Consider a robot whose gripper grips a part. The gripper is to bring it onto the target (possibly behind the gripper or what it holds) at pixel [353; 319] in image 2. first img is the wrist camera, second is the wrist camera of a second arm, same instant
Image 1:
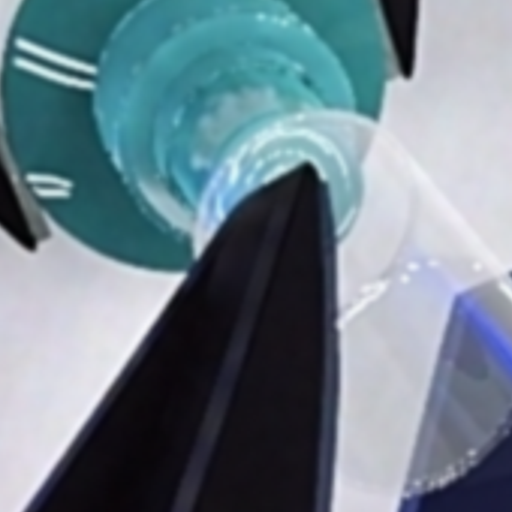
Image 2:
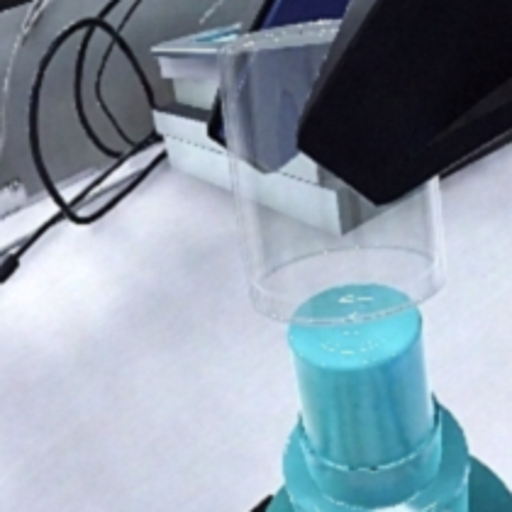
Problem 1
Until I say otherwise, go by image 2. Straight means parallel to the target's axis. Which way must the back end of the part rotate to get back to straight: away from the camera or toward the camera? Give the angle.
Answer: Toward the camera, 12°
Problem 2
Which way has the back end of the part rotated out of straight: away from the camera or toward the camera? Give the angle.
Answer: Away from the camera, 12°
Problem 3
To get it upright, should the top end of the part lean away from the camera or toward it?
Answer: toward
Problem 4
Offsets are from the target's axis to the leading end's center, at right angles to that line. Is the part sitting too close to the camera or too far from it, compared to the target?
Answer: Too far
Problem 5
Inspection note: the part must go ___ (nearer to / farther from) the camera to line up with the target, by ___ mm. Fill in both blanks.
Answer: Nearer to, 1.7 mm
